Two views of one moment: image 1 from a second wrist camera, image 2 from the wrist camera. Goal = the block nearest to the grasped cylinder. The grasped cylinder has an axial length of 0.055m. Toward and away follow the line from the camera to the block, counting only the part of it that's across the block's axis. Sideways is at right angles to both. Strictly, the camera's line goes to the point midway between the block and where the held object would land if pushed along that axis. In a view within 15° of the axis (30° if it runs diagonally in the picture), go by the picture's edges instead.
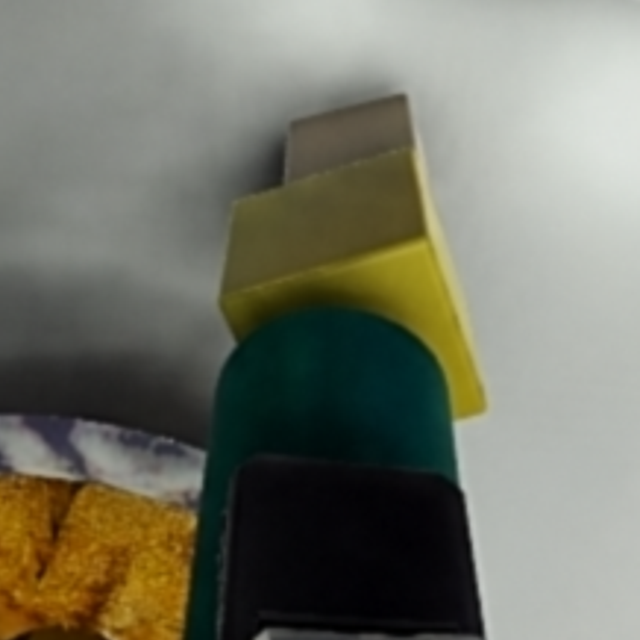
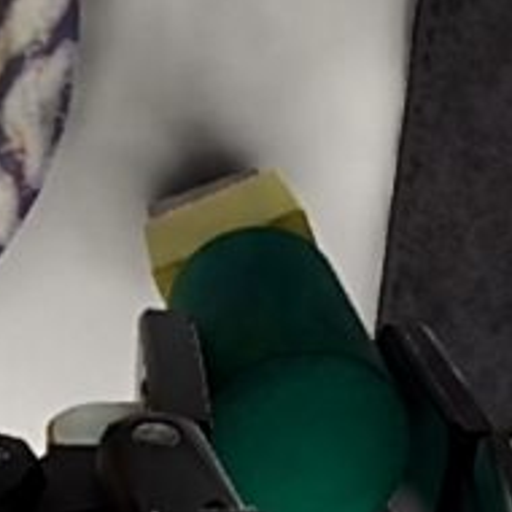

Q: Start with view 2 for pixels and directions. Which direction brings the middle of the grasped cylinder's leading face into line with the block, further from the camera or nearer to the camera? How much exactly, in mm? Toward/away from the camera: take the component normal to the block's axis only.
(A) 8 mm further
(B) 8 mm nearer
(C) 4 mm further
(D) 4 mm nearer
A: C
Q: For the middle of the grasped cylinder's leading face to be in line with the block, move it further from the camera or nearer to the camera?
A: further
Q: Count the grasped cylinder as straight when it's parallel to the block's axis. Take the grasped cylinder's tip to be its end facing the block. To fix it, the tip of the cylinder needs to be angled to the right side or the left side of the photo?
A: It needs to be angled to the left side.
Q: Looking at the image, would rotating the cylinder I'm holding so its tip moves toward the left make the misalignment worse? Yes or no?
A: No
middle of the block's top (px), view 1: [357, 361]
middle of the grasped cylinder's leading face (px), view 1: [332, 401]
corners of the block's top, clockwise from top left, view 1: [214, 300], [433, 237], [489, 416], [290, 468]
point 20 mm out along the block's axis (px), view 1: [359, 456]
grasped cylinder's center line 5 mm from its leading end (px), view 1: [333, 426]
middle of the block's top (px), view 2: [255, 309]
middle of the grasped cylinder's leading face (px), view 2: [254, 307]
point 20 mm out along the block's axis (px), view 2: [278, 352]
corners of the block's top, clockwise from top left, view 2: [150, 269], [305, 206], [354, 347], [207, 408]
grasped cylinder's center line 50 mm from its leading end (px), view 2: [298, 443]
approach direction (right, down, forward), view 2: [-0.05, -0.31, 0.95]
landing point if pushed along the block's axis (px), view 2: [247, 293]
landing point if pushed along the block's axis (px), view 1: [332, 370]
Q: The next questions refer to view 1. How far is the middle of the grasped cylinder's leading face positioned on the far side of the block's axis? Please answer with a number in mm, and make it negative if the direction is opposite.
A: 1
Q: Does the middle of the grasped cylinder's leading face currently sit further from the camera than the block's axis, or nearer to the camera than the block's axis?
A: further
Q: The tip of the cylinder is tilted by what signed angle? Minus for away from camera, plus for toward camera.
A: +4°
